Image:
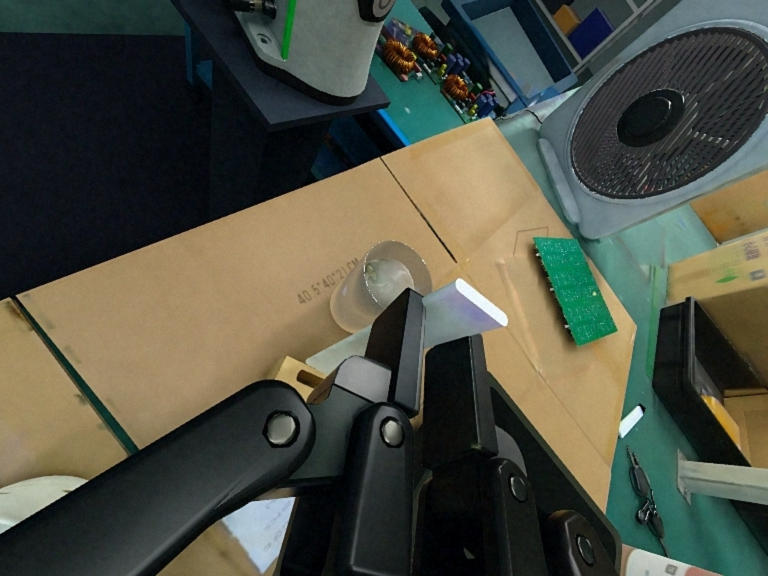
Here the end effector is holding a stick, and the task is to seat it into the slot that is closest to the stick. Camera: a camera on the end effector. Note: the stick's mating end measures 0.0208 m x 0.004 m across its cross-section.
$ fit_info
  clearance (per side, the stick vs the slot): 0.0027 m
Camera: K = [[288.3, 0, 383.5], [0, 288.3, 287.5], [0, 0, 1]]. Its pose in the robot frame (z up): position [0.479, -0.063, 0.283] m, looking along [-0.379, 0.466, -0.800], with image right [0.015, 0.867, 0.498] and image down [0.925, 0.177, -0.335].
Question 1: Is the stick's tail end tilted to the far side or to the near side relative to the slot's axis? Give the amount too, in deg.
1.2° to the near side

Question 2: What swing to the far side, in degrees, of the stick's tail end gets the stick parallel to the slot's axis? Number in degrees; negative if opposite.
1.2

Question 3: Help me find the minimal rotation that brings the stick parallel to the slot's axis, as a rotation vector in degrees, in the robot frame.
[-1, 0, 0]

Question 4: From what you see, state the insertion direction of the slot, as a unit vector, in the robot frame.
[0.00, 0.00, -1.00]

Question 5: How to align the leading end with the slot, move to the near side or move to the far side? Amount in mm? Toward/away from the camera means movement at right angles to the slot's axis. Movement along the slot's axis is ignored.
3.0 mm to the far side

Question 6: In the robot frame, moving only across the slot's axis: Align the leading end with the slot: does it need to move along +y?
Yes

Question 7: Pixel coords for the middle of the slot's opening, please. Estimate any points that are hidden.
(313, 381)

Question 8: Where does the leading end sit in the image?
(318, 367)

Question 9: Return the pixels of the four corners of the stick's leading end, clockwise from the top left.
(307, 357), (332, 371), (329, 376), (304, 363)

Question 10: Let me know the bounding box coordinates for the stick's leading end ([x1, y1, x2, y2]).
[304, 357, 332, 376]

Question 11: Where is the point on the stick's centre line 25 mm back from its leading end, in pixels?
(330, 362)

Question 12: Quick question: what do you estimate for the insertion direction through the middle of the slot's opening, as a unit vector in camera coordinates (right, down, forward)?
[-0.50, 0.34, 0.80]

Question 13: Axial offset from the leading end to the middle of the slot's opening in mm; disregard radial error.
28.4 mm

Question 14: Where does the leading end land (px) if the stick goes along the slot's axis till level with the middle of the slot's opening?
(306, 371)
